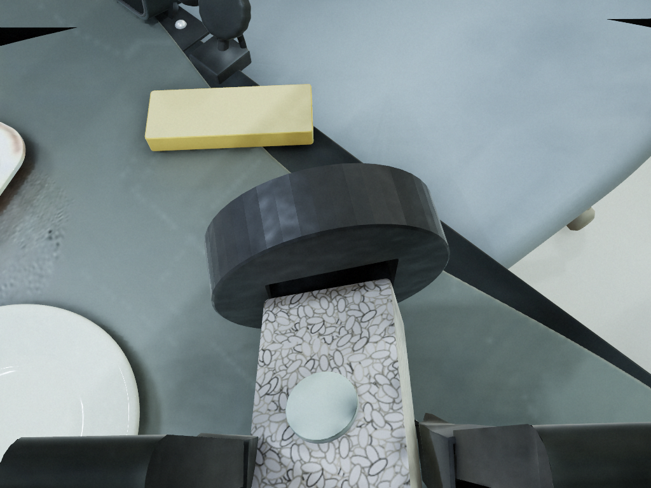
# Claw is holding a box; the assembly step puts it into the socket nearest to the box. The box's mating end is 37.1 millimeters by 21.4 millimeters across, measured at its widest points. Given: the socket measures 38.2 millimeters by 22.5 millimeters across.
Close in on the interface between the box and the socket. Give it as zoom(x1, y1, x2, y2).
zoom(200, 188, 500, 488)
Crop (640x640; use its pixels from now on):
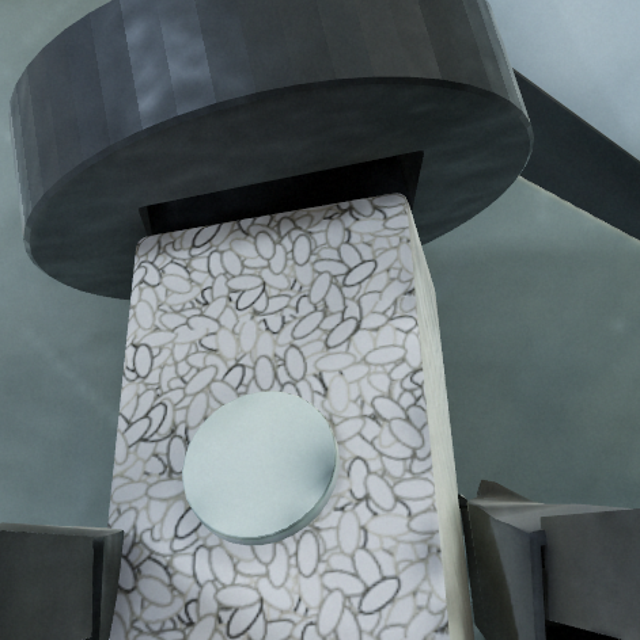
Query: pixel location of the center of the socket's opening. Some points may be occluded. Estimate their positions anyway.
(283, 210)
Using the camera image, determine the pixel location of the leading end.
(288, 260)
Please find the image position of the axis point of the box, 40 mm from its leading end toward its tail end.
(290, 537)
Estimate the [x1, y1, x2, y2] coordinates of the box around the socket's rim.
[137, 149, 424, 264]
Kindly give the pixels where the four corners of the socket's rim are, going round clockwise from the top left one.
(137, 207), (424, 149), (411, 213), (157, 264)
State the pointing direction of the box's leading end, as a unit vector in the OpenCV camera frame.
[0.00, -0.72, 0.70]
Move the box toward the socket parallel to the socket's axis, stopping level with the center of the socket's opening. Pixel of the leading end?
(278, 218)
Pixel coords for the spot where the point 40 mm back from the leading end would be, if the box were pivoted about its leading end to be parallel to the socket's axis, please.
(355, 559)
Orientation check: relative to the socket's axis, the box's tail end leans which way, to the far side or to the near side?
near side
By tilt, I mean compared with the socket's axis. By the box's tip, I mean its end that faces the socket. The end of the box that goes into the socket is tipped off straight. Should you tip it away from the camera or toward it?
toward
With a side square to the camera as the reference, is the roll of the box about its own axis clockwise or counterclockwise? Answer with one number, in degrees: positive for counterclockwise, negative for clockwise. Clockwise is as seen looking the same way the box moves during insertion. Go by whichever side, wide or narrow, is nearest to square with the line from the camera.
15
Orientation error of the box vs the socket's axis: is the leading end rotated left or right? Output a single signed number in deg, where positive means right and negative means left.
10
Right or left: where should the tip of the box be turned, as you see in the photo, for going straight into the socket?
left
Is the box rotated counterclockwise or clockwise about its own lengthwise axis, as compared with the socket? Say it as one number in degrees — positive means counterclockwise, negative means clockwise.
12
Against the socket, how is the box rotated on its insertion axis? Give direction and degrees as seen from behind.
Anticlockwise 12°
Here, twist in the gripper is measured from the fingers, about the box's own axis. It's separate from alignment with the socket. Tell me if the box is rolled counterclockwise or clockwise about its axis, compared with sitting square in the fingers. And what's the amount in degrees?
counterclockwise, 14°
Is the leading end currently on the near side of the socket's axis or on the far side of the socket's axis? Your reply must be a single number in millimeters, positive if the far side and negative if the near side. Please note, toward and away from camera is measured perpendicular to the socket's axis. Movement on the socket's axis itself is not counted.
2.7
